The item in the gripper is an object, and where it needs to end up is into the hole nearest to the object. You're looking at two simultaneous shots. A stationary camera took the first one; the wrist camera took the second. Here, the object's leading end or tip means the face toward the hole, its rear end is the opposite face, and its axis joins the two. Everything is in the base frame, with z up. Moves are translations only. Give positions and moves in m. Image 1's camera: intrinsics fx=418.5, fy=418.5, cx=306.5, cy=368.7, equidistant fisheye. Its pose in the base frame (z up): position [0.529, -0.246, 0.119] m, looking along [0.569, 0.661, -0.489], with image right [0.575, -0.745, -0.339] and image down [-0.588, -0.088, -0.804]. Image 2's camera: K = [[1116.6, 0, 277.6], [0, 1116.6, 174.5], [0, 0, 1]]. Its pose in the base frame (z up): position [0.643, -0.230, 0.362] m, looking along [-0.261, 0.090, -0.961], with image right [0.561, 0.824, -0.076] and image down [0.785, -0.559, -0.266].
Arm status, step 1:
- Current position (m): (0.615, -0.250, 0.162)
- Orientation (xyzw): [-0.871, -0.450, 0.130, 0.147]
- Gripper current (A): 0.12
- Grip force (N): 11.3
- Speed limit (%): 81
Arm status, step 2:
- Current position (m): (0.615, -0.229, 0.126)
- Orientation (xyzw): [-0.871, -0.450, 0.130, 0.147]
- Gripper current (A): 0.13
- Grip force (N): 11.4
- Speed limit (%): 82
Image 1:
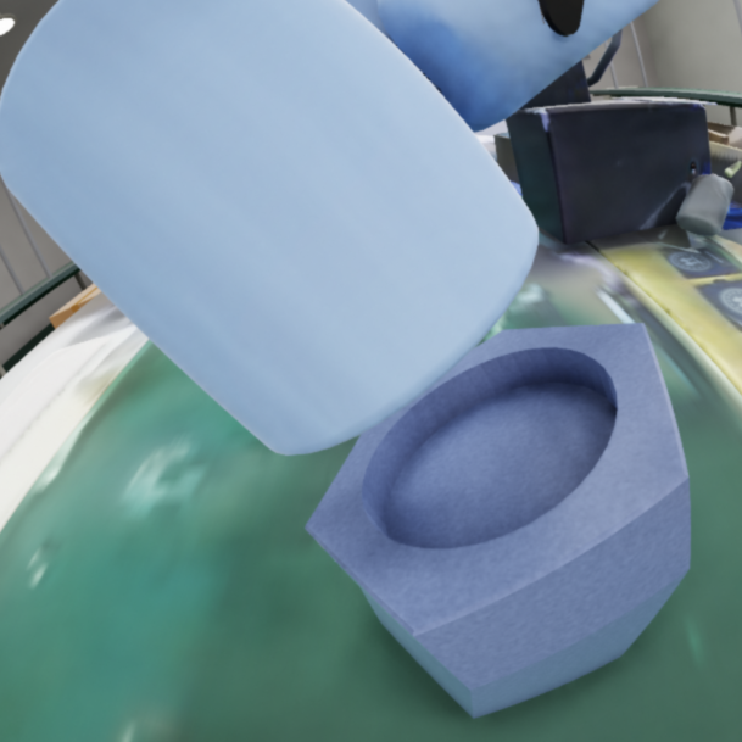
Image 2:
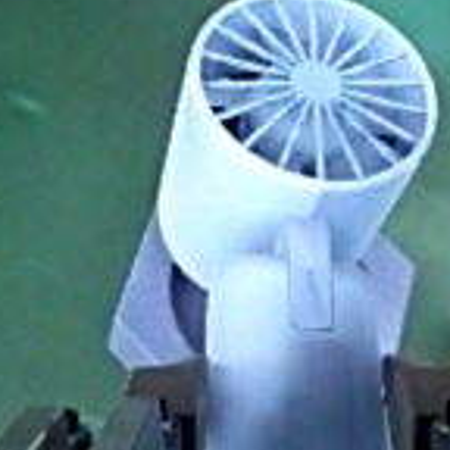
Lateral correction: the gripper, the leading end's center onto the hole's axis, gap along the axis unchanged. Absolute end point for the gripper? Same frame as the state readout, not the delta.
(0.626, -0.225, 0.125)
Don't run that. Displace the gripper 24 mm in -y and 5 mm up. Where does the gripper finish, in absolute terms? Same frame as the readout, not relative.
(0.615, -0.253, 0.131)
